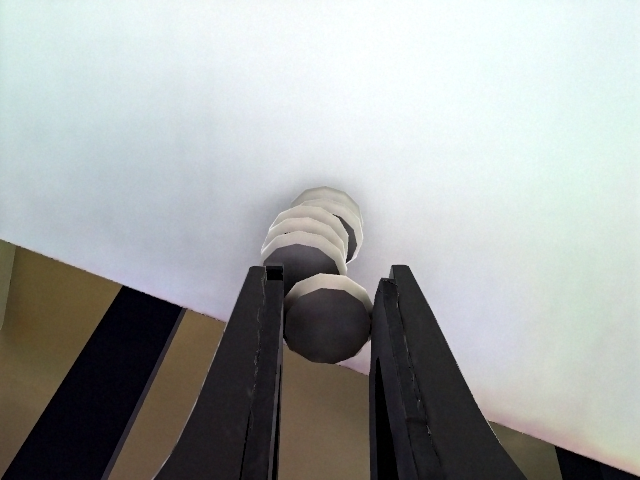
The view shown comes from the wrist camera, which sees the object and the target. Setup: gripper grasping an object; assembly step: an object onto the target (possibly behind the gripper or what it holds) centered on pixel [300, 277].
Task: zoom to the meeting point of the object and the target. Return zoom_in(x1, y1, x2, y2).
zoom_in(140, 160, 410, 430)
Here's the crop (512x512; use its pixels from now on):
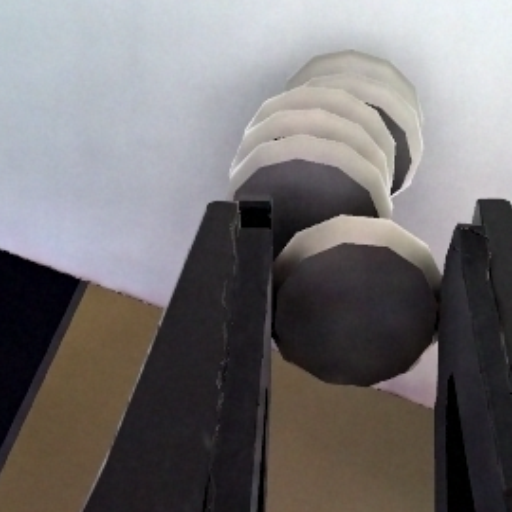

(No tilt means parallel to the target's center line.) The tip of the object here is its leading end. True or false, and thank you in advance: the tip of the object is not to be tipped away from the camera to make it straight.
True

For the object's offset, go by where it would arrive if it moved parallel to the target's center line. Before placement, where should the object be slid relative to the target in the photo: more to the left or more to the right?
It should be slid more to the left.

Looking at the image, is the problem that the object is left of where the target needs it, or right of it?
It's right of it.

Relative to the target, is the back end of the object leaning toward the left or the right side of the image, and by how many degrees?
Toward the right side, 6 degrees

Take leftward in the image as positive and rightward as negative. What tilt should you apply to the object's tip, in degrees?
-6°

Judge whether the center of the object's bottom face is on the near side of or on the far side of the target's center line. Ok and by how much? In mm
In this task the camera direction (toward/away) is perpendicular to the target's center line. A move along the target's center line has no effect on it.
0.5 mm to the far side

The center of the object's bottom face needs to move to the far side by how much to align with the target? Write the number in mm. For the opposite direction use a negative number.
-0.5
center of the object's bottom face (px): (354, 292)
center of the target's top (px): (305, 223)
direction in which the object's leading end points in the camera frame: [-0.02, -0.36, 0.93]

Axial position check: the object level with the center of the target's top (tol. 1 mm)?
no
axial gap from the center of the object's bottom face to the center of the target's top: 8.0 mm
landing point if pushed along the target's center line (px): (363, 239)
